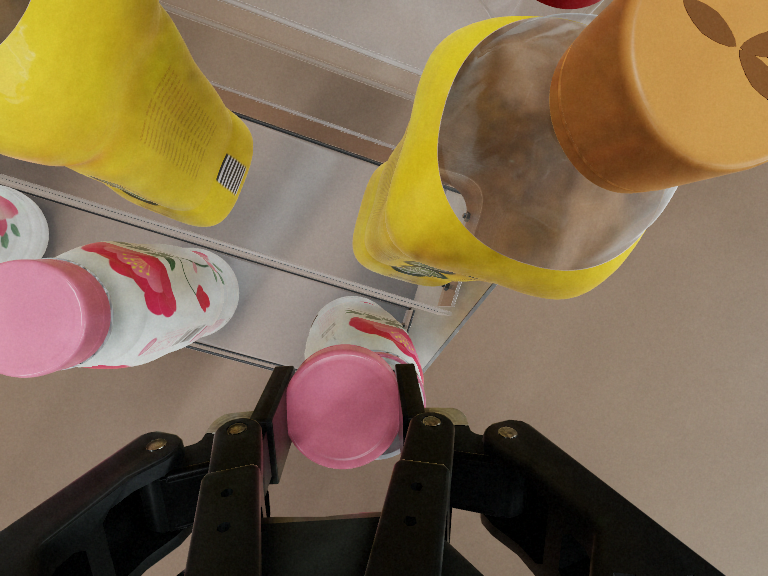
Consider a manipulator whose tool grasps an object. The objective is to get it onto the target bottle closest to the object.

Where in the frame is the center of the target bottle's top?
(378, 414)
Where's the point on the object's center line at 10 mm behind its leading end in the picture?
(343, 408)
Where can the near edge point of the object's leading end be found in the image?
(331, 345)
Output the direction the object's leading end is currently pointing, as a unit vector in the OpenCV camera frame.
[-0.03, -0.01, 1.00]
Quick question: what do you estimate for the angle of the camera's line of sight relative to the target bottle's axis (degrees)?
19°
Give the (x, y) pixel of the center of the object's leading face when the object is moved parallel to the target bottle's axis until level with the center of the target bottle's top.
(344, 397)
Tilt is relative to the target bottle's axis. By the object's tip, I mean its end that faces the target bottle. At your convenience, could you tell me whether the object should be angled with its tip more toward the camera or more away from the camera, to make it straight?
Toward
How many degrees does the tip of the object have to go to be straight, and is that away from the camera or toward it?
3°, toward the camera
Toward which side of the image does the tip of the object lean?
Right
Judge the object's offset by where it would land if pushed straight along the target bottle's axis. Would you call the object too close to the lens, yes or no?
Yes
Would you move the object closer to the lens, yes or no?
No
